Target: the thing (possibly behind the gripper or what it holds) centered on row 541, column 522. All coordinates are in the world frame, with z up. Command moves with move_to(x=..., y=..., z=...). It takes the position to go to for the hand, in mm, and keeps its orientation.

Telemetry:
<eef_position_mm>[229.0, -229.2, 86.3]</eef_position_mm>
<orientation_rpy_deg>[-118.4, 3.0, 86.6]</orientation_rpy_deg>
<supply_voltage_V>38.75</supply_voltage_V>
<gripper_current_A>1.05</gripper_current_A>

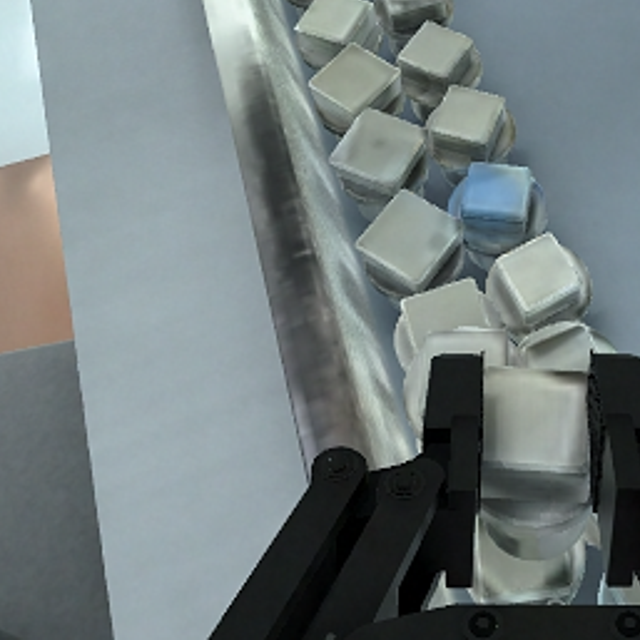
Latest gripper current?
1.05 A
